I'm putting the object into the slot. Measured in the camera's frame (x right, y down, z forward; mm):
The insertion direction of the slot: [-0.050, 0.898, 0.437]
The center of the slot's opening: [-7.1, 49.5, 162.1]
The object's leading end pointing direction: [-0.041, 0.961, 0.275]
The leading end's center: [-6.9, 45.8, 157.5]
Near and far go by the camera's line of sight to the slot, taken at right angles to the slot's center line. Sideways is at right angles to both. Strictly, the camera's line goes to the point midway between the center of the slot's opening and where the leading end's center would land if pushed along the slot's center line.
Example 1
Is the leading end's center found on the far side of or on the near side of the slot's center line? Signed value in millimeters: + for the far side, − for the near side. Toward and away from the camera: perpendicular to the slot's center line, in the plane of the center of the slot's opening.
-2.5

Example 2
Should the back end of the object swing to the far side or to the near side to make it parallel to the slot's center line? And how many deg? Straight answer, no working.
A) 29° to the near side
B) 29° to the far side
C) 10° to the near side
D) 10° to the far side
C

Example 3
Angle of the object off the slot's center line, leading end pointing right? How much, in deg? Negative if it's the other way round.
0
